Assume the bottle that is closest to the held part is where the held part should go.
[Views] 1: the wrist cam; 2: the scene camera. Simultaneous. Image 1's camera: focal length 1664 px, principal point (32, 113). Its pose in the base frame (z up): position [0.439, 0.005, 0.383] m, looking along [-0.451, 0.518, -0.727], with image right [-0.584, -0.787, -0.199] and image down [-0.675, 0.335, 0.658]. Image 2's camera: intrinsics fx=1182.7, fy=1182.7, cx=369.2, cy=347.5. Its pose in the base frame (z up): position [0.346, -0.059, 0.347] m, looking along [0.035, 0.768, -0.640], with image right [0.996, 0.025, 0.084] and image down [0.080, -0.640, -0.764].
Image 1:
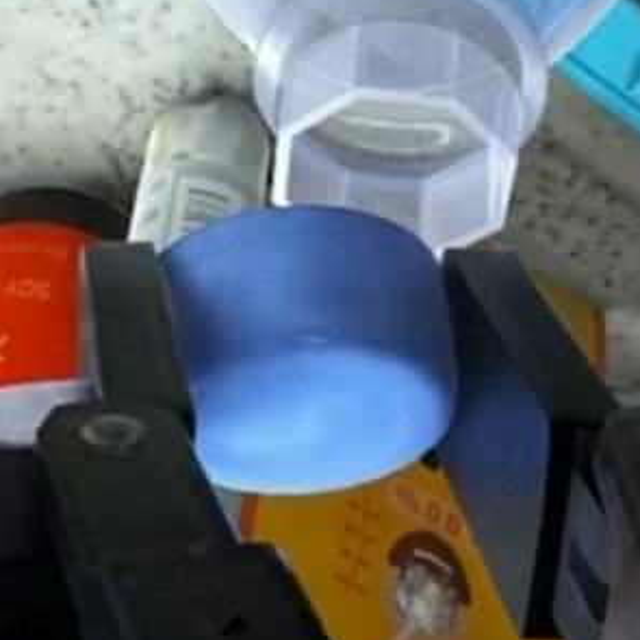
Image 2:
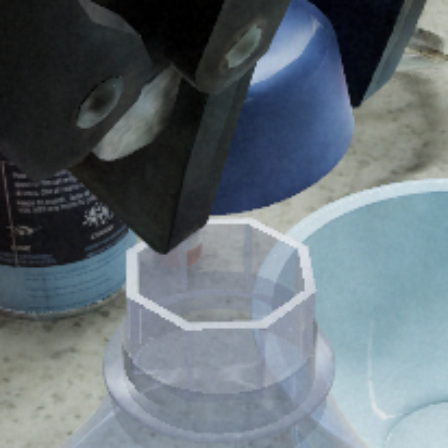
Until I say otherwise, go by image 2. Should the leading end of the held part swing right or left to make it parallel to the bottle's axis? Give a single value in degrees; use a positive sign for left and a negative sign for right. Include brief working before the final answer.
Leading end at (237, 142)
10 mm back along its center line: (220, 78)
If it were straight, that would be at (238, 75)
The difference has a component of 17.4 px left
At about 7.78 px/mm, that's 17.4 / 7.78 = 2.2 mm
Its rear end leans asin(2.2 / 10) = 13° that way, so its leading end points right
Answer: +13
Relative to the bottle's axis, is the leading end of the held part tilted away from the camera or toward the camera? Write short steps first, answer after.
If it were straight, the held part would be seen about 60° from end-on
It's seen about 57° from end-on
Its rear end leans 60 - 57 = 3° toward the camera, so its leading end points away from the camera
Answer: away
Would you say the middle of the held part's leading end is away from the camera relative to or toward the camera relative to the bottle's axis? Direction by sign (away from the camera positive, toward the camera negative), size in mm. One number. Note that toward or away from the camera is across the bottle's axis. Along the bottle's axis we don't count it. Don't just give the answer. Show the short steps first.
Image 2: leading end at (237, 142), bottle at (220, 270)
Image 1: leading end at (287, 297), bottle at (391, 180)
Let g be the gap along the axis, d the offset away from image 2's camera, and s the offset to the right in image 2
s ≈ 2.1 mm
In image 2 it looks 17.3 mm out along the axis: 0.8 g + 0.59 d = 17.3
In image 1 it looks -9.9 mm across the axis (right is positive): -0.8 d - 0.6 s = -9.9
Solving: g = 13.7 mm, d = 10.8 mm
Answer: +10.8
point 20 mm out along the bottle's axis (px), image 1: (382, 320)
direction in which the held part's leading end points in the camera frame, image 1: [0.00, -0.75, 0.66]
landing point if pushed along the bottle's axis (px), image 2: (236, 225)
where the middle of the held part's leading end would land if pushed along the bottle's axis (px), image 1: (297, 206)
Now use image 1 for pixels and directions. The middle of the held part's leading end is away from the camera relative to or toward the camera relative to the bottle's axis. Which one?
away
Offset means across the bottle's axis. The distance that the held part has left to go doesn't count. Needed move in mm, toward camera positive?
5.3 mm
